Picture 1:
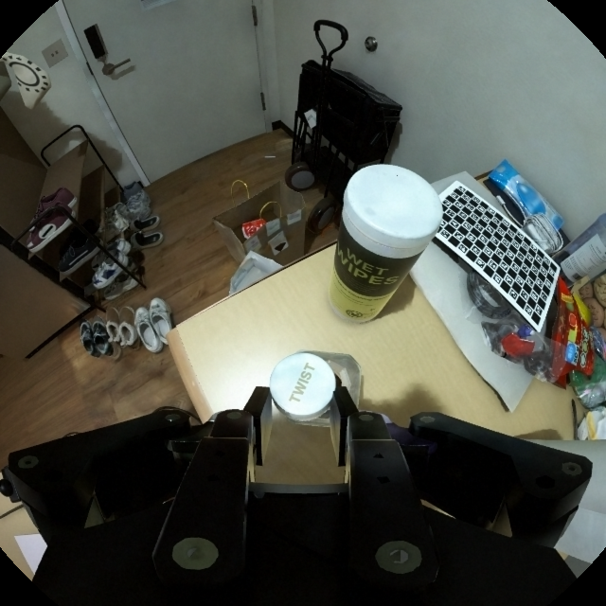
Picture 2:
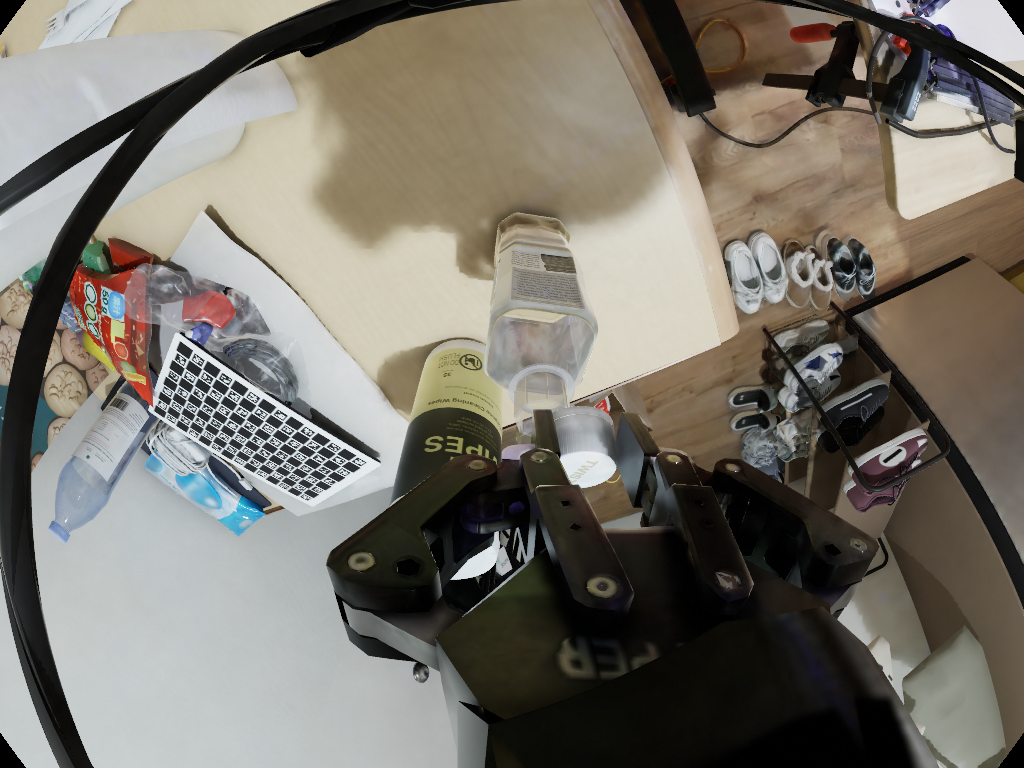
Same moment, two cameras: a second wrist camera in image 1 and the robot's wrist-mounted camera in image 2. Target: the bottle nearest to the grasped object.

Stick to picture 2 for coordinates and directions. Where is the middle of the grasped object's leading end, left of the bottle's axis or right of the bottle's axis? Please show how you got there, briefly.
Leading end at (576, 429), bottle at (543, 420)
Gap along the axis ≈ 10.2 mm
Pushed straight on, it lands at (574, 412)
Its miss has a component of 31.5 px right
Scale that way ≈ 2.2 px/mm
Offset = 31.5 / 2.2 = 14.3 mm
So: right
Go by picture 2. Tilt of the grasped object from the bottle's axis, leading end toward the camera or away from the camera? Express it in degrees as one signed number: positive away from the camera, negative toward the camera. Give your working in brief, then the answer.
Leading end at (576, 429)
20 mm back along its center line: (580, 468)
If it were straight, that would be at (581, 464)
The difference has a component of 3.9 px away from the camera
At about 1.54 px/mm, that's 3.9 / 1.54 = 2.5 mm
Its back end leans asin(2.5 / 20) = 7° that way, so its leading end points toward the camera
So: -7
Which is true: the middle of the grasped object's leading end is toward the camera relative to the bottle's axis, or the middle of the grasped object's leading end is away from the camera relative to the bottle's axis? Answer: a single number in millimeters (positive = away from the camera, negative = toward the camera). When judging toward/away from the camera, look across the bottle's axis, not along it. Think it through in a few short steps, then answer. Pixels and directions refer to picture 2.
Leading end at (576, 429), bottle at (543, 420)
Gap along the axis ≈ 10.2 mm
Pushed straight on, it lands at (574, 412)
Its miss has a component of 4.2 px toward the camera
Scale that way ≈ 1.57 px/mm
Offset = 4.2 / 1.57 = 2.7 mm
So: -2.7
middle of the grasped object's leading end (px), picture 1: (302, 391)
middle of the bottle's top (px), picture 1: (327, 383)
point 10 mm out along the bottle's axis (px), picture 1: (329, 381)
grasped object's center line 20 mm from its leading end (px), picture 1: (302, 384)
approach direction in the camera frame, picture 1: [0.00, 0.36, 0.93]
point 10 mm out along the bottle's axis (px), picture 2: (544, 436)
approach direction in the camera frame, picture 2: [0.02, -0.64, 0.77]
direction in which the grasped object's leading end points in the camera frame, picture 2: [0.00, -0.73, 0.68]
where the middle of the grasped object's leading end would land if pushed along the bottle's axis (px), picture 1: (303, 392)
